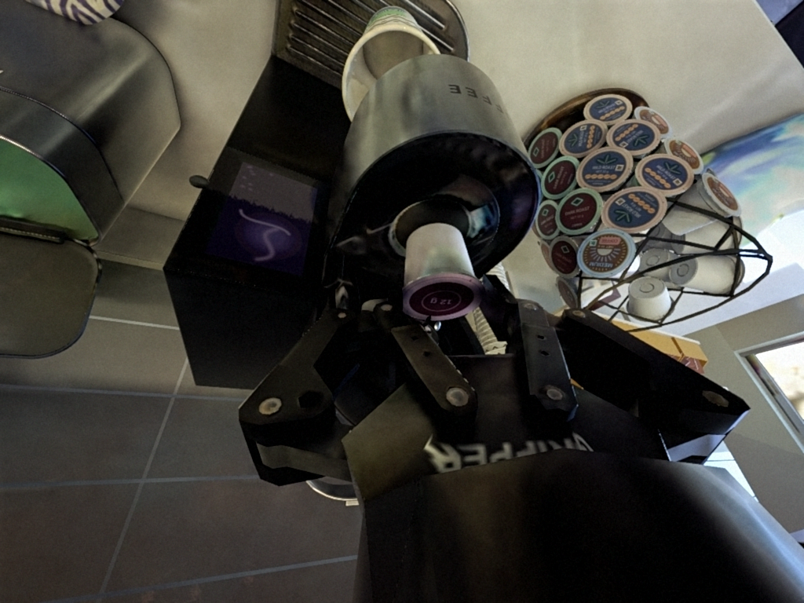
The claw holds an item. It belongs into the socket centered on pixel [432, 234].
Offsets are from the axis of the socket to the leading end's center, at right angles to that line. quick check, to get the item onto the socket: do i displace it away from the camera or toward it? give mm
toward the camera, 5.8 mm

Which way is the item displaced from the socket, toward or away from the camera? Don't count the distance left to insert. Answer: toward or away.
away

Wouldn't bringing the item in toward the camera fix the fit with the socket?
Yes
